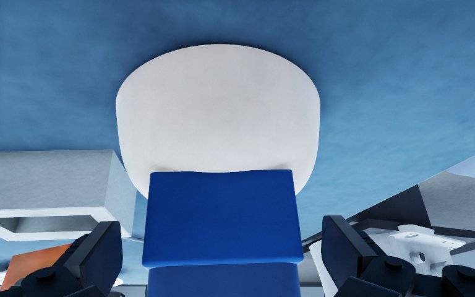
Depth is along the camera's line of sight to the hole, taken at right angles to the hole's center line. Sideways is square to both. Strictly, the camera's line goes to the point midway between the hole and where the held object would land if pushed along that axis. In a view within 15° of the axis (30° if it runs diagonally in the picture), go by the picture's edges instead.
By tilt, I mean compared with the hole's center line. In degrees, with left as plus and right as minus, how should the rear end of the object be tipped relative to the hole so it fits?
-3°

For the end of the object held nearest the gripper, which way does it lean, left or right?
left

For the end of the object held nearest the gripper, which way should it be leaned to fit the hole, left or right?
right

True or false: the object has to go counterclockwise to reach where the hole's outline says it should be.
False.

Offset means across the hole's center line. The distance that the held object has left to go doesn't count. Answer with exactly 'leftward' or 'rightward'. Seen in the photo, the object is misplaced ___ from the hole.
rightward

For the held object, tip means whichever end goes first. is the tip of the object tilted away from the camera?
yes
